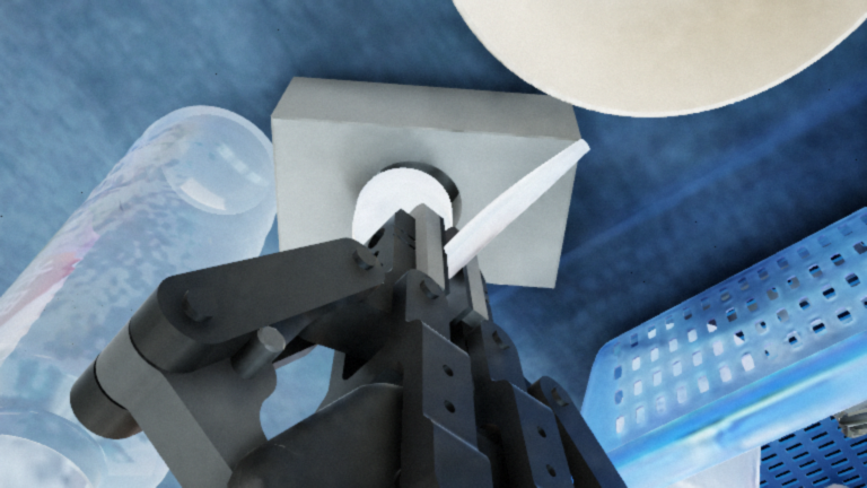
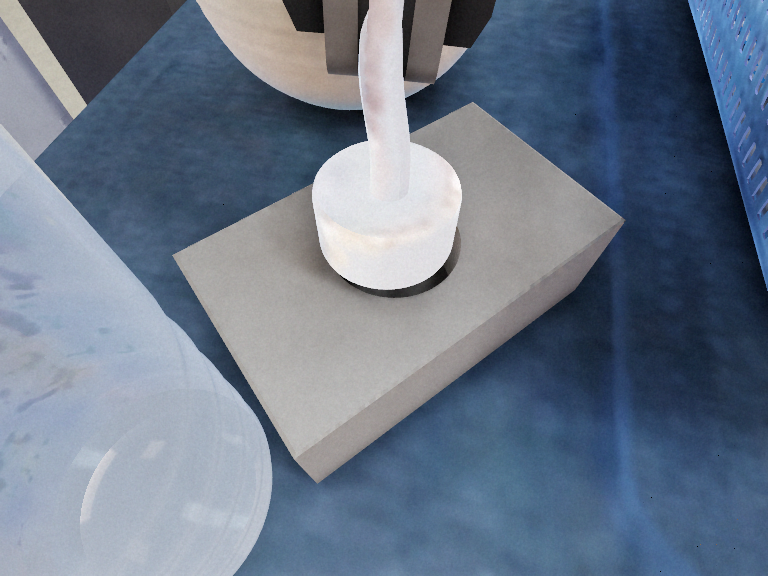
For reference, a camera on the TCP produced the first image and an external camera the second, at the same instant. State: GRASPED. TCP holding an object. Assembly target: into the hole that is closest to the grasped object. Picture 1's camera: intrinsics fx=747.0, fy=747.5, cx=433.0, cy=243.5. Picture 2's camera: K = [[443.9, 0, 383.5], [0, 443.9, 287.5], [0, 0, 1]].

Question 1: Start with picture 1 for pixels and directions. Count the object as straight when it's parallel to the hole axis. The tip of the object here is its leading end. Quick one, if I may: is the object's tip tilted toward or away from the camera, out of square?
Away

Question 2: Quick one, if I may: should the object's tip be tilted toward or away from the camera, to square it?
Toward

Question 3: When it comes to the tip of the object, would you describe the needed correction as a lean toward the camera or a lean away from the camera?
Toward

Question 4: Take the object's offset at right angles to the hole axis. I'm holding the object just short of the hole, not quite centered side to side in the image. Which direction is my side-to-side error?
Leftward.

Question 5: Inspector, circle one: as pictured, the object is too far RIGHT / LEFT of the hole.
Left

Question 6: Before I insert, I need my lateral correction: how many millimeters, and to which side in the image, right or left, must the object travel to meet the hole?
2 mm, right

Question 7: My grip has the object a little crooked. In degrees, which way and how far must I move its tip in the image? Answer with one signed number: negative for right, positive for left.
-2°
